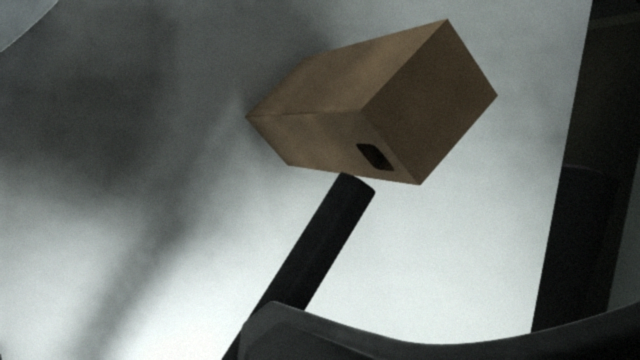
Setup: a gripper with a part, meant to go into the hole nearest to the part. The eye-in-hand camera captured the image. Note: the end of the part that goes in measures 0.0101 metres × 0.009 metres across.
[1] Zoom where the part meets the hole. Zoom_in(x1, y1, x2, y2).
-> zoom_in(230, 90, 440, 300)
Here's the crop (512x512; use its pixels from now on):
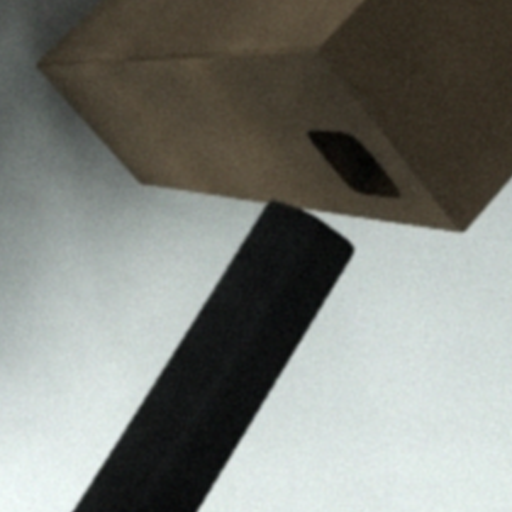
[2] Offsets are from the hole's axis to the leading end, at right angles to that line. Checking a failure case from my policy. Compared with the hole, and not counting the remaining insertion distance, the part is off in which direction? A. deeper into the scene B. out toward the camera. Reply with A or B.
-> A
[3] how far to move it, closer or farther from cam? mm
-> closer, 5.2 mm
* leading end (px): (314, 221)
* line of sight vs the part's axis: 83 deg
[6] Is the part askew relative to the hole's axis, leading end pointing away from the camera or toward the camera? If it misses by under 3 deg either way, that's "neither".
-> toward
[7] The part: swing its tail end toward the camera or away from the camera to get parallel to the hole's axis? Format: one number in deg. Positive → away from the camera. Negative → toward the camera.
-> -10
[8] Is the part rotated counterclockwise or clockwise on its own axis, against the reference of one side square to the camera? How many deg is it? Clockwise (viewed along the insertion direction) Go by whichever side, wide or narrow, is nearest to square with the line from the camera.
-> 33 deg clockwise
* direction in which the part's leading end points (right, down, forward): [0.53, -0.84, 0.09]
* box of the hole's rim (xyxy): [301, 129, 407, 200]
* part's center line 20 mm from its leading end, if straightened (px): (198, 349)
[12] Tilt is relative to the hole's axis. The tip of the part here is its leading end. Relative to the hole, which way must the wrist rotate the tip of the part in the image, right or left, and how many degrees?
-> Right, 10 degrees
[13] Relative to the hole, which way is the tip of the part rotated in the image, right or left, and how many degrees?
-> Left, 10 degrees
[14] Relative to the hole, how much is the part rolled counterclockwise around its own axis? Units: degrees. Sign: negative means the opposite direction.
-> -5
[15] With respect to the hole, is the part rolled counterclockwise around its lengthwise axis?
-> no
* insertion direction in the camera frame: [0.66, -0.71, 0.26]
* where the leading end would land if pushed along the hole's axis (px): (350, 182)
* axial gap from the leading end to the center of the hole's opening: 6.4 mm
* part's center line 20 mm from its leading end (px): (222, 370)
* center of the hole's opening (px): (353, 164)
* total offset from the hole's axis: 5.3 mm
